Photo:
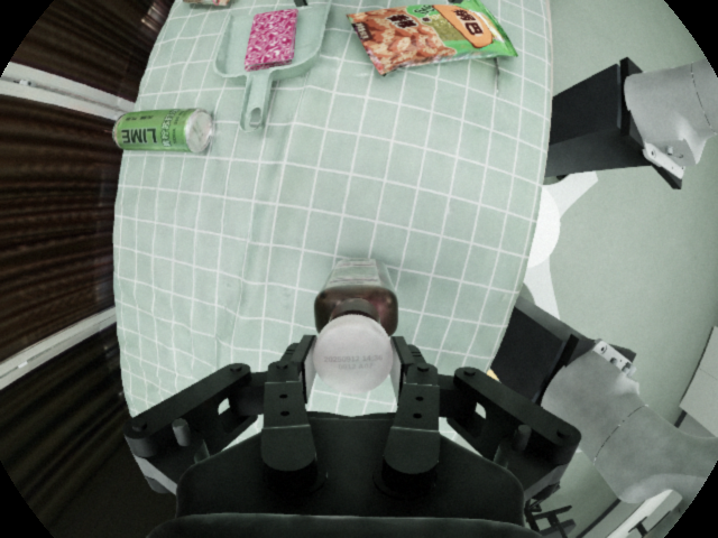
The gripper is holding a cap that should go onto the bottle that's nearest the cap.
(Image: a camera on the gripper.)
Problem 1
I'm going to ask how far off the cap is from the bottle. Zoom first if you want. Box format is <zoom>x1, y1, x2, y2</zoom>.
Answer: <zoom>300, 270, 420, 390</zoom>
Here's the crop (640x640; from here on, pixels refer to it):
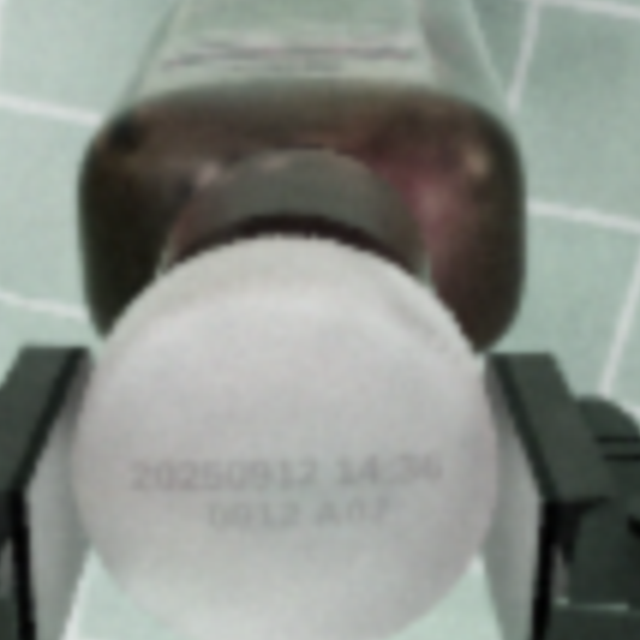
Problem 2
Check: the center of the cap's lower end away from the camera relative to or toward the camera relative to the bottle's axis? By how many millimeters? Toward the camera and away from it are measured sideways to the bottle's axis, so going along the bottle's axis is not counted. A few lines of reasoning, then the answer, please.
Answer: Leading end at x=286, y=425, bottle at x=290, y=352
Gap along the axis ≈ 17.4 mm
Pushed straight on, it lands at x=293, y=354
Its miss has a component of 2.4 px away from the camera
Scale that way ≈ 7.81 px/mm
Offset = 2.4 / 7.81 = 0.3 mm
=> Away, 0.3 mm
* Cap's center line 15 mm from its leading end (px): x=285, y=486
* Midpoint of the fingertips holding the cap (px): x=286, y=458
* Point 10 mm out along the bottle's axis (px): x=286, y=391
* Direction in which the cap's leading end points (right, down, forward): [-0.01, -0.11, 0.99]
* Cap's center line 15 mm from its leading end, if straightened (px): x=279, y=499
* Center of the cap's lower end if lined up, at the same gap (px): x=283, y=422
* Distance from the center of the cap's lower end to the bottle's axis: 0.5 mm
